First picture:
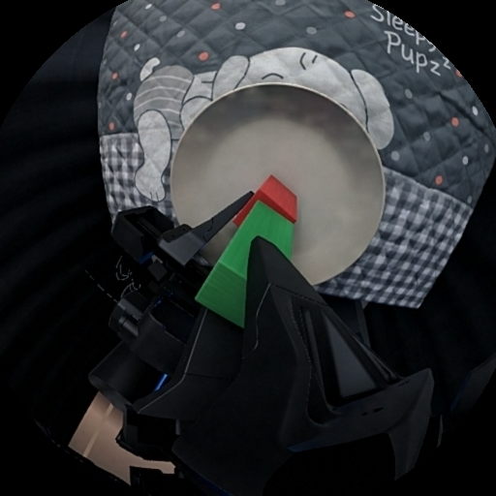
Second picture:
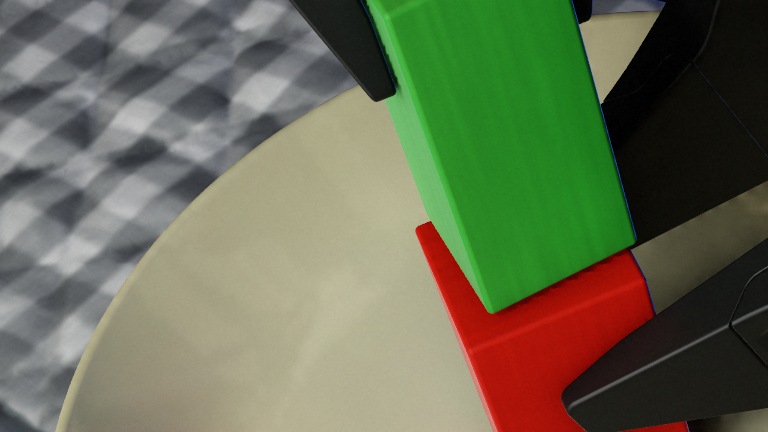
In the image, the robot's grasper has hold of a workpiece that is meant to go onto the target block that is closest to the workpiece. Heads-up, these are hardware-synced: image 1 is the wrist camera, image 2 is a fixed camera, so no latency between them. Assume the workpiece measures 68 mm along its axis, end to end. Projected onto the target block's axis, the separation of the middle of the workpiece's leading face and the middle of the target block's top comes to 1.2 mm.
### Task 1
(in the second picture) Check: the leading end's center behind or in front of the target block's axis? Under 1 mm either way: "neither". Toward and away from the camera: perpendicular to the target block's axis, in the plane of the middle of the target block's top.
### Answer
Behind

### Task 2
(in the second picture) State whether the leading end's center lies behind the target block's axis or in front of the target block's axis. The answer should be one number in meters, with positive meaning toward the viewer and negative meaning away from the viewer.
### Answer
-0.0035

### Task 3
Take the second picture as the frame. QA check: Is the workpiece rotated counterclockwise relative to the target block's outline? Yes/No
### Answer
Yes

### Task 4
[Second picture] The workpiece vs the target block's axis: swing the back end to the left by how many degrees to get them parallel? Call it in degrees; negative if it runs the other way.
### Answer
0

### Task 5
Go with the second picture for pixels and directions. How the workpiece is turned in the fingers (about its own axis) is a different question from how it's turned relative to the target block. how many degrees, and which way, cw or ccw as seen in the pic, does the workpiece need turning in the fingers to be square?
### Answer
7° cw

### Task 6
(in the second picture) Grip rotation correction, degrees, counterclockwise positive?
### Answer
-7°
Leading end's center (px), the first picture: (264, 227)
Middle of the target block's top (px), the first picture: (263, 221)
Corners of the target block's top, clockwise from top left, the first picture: (259, 188), (297, 220), (266, 250), (231, 222)
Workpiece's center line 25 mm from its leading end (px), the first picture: (257, 246)
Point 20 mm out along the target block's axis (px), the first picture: (257, 235)
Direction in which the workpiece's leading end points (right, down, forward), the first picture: [0.24, -0.52, 0.82]
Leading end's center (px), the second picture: (530, 229)
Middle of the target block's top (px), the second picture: (526, 250)
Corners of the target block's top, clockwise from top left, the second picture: (411, 224), (582, 155), (648, 278), (466, 351)
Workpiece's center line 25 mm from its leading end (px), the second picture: (497, 126)
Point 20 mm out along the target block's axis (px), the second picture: (500, 170)
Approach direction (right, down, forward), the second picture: [0.25, 0.67, 0.70]
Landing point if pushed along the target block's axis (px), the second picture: (531, 233)
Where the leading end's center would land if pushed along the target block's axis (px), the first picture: (265, 226)

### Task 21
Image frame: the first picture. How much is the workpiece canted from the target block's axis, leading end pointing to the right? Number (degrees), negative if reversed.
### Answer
0
